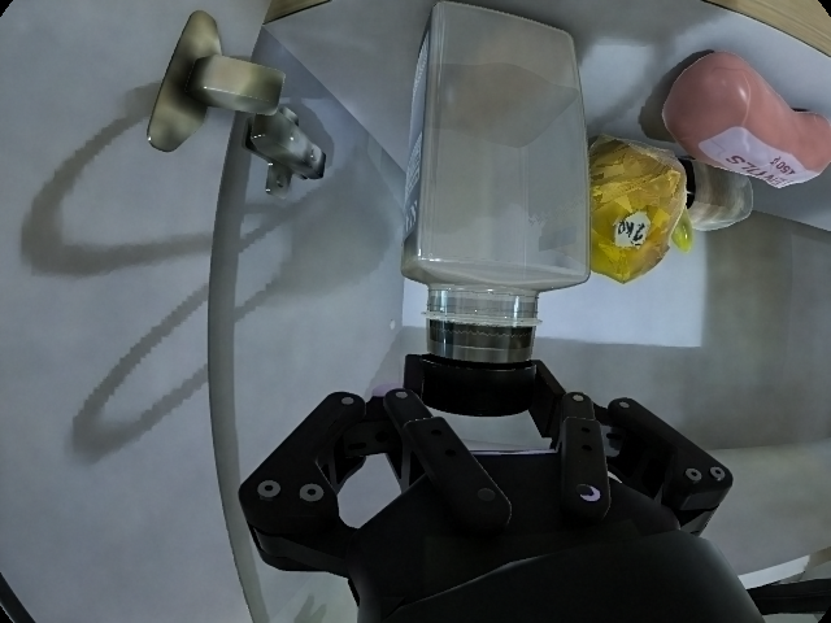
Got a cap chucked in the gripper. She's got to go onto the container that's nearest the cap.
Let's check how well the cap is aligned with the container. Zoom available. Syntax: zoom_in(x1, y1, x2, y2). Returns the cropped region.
zoom_in(360, 320, 530, 490)
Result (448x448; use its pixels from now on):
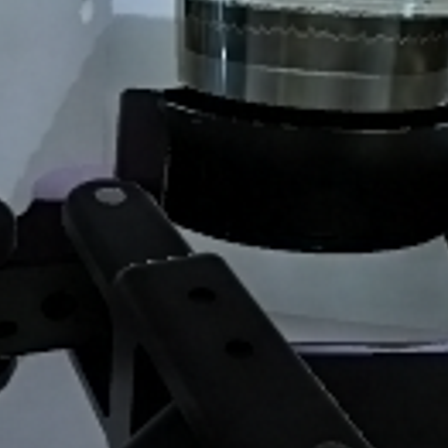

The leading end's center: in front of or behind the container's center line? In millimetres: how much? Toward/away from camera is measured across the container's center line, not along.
Hard to tell from this view: somewhere between 8.0 mm in front and 9.0 mm behind. I'd look again from closer, or from another side.

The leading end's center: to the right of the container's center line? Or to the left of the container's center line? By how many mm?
0.4 mm left

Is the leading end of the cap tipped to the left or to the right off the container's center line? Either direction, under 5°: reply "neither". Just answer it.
neither
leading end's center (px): (310, 103)
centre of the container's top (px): (314, 86)
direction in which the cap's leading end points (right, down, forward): [0.06, -1.00, -0.01]
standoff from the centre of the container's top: 3.1 mm
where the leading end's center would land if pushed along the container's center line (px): (311, 86)
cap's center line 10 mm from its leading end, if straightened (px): (305, 158)
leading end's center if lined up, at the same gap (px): (312, 103)
